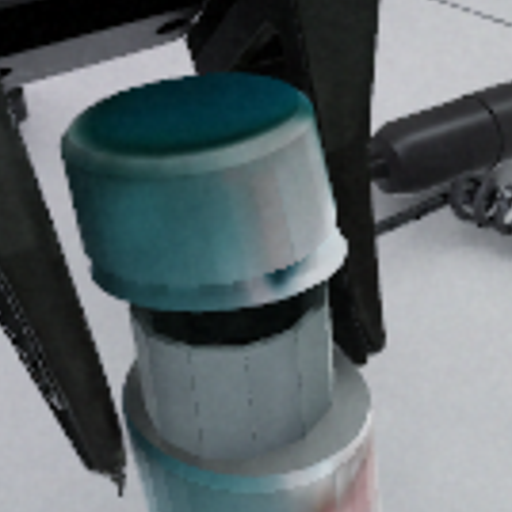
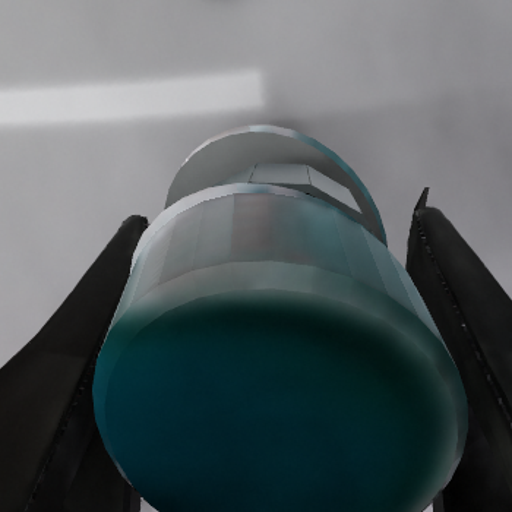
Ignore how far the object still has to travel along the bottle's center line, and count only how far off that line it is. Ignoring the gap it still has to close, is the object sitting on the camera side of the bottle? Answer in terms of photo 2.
No
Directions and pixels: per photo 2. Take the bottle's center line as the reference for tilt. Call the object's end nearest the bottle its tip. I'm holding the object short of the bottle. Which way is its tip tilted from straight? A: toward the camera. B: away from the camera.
A
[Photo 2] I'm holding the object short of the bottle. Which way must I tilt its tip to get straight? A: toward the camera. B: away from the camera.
B
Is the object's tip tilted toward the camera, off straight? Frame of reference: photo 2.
Yes.
